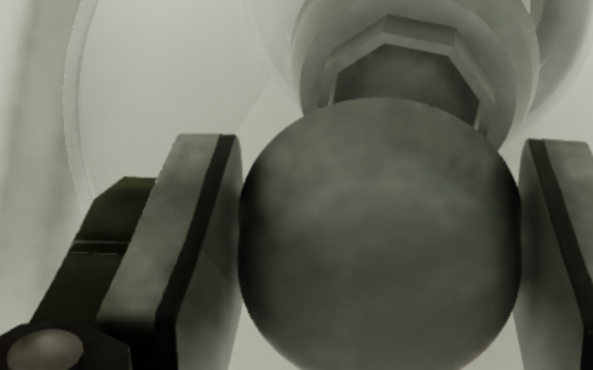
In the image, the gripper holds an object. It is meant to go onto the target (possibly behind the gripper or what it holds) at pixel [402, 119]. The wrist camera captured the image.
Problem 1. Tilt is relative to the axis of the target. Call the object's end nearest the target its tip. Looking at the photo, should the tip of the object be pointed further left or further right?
It should be pointed further right.
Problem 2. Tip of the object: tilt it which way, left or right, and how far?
5° to the right
